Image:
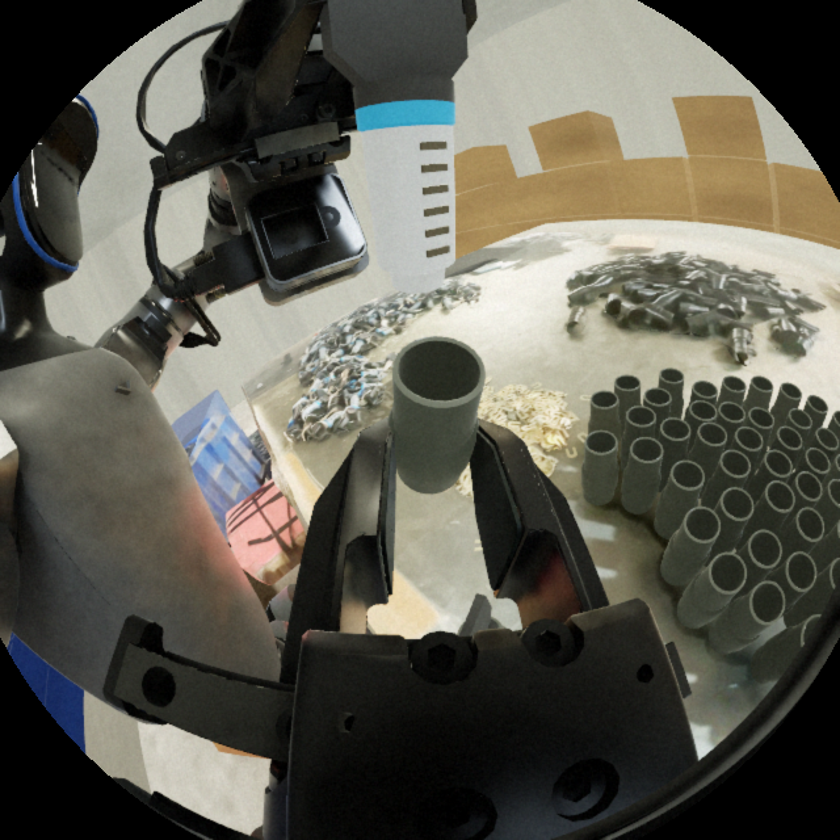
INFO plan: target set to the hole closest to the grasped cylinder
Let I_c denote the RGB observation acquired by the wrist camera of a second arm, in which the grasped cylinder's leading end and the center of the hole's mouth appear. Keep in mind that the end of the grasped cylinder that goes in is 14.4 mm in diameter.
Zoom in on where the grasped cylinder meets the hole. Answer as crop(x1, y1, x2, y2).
crop(260, 0, 730, 470)
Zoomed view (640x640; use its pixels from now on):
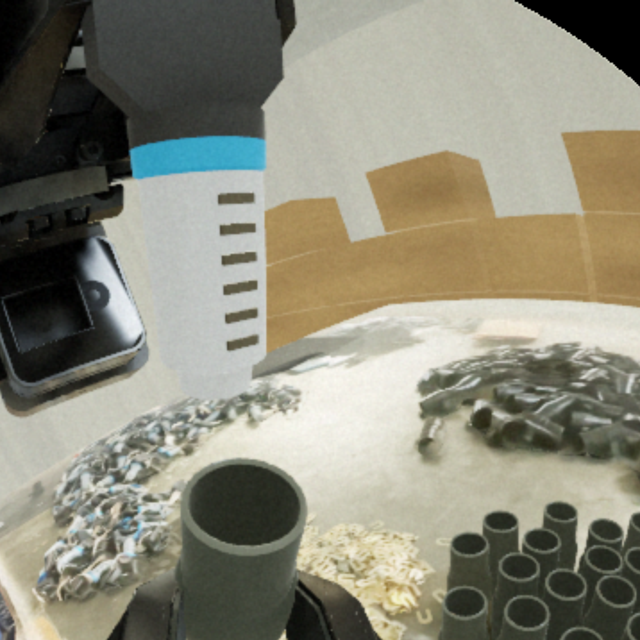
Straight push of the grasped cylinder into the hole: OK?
Not yet. Swing the grasped cylinder's tail end 5 deg to the right and 7 deg toward the viewer, pivoting on its leading end. Move the grasped cylinder 6 mm to the right and 6 mm toward the viewer. Then slide it straight in.
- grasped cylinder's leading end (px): (215, 384)
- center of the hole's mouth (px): (244, 499)
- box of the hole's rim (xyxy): [187, 460, 300, 545]
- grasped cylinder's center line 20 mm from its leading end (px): (205, 248)
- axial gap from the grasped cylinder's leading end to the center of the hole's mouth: 18 mm
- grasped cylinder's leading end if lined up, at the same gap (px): (254, 411)
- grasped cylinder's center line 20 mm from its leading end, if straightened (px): (219, 251)
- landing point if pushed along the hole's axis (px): (212, 470)
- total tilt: 9 deg
